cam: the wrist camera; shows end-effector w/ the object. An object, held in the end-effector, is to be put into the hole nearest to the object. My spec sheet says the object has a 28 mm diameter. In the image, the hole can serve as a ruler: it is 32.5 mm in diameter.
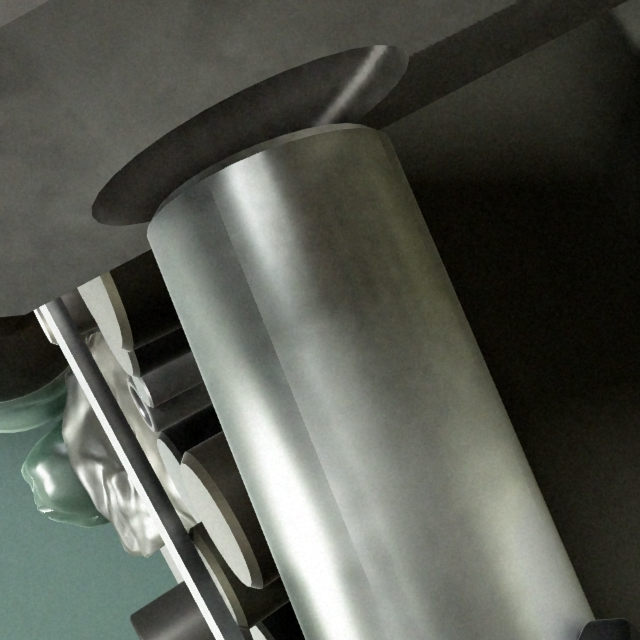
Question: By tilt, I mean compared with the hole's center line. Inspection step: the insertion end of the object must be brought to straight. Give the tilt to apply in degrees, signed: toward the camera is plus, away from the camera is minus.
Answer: 6°

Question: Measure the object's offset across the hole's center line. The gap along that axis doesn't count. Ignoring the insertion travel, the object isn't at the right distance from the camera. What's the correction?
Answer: Bring it closer to the camera.

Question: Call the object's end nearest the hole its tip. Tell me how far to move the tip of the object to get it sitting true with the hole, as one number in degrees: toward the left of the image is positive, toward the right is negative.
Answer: 4°
